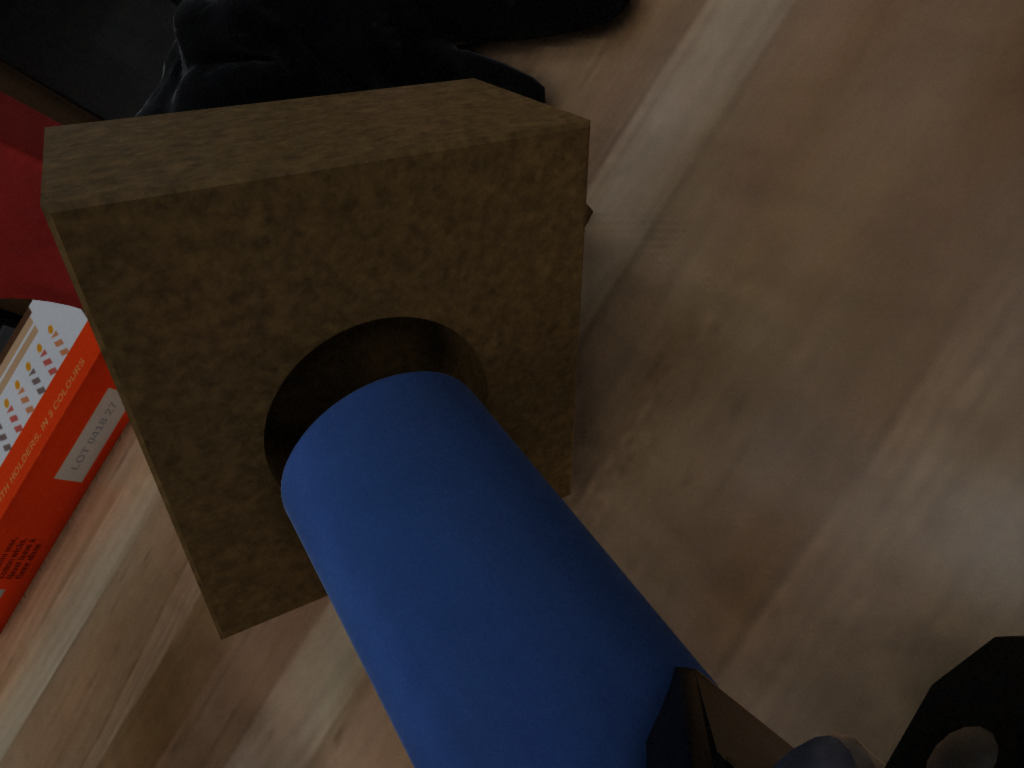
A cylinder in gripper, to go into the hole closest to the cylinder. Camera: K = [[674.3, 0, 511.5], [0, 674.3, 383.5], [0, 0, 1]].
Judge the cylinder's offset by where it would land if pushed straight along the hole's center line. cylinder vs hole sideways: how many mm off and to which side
3.0 mm, left

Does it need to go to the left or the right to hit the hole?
right

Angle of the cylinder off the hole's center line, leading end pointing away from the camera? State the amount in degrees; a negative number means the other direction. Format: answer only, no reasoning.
-11.8

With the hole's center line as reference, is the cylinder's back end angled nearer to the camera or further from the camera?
further

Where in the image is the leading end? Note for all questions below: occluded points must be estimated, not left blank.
(384, 453)

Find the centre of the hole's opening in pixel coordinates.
(384, 422)

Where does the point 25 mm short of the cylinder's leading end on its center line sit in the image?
(454, 559)

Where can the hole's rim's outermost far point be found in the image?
(427, 491)

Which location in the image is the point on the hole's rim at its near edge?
(330, 337)

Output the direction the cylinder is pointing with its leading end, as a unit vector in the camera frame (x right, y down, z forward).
[-0.55, -0.61, 0.57]

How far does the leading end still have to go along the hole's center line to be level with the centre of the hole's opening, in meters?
0.0072 m

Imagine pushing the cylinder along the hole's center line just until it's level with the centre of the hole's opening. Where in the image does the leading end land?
(371, 431)
